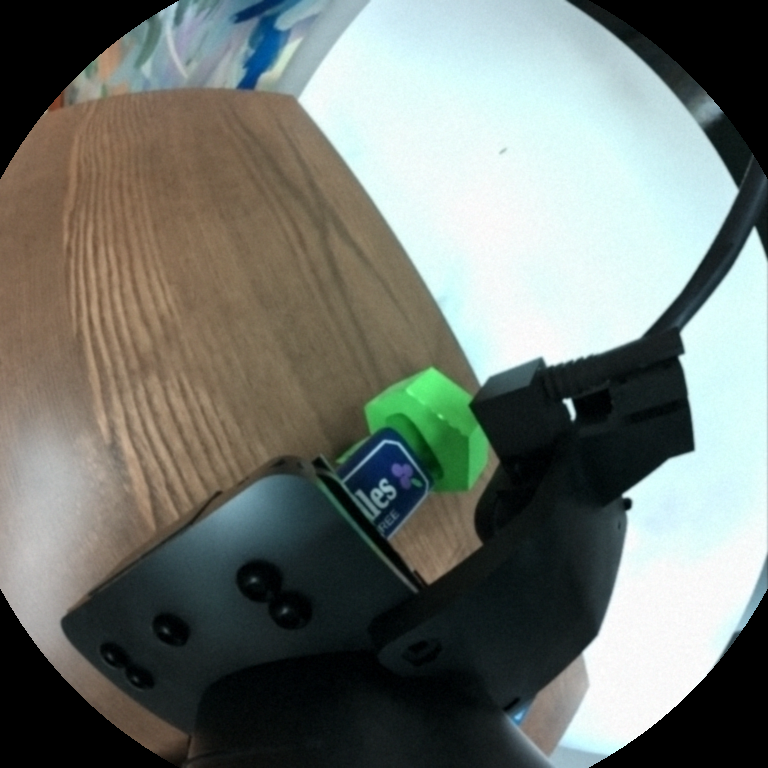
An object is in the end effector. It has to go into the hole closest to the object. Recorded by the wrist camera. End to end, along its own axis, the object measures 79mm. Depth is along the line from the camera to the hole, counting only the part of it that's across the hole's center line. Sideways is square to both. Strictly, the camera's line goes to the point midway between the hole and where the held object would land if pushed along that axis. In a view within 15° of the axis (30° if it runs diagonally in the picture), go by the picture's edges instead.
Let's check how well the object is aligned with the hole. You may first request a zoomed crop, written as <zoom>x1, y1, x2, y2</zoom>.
<zoom>340, 360, 500, 520</zoom>
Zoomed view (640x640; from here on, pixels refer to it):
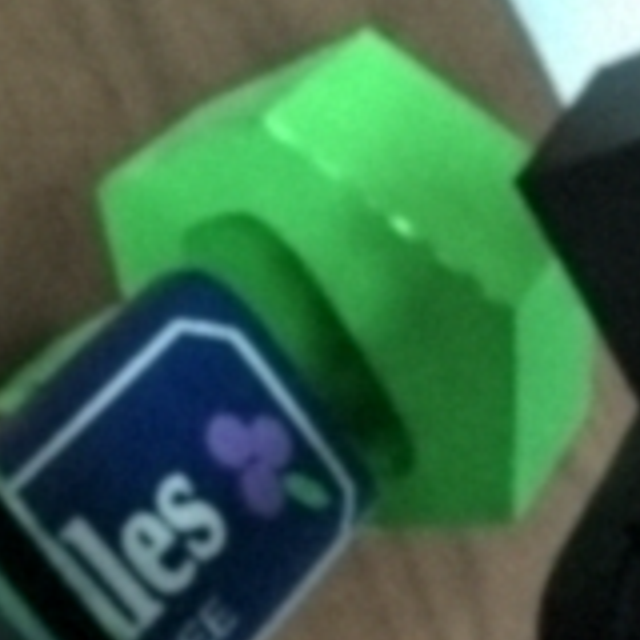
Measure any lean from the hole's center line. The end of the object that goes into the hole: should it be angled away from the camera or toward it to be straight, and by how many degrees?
Away from the camera, 8°
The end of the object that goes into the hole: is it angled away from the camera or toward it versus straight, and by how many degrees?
Toward the camera, 8°
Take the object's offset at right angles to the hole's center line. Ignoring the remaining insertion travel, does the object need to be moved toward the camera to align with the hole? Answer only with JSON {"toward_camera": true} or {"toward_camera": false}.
{"toward_camera": true}
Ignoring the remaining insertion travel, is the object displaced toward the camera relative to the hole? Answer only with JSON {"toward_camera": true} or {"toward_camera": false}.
{"toward_camera": false}
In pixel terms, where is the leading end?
x=268, y=390
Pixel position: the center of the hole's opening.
x=297, y=355
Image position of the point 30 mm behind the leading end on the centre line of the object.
x=111, y=557
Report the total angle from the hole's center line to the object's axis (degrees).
8 degrees
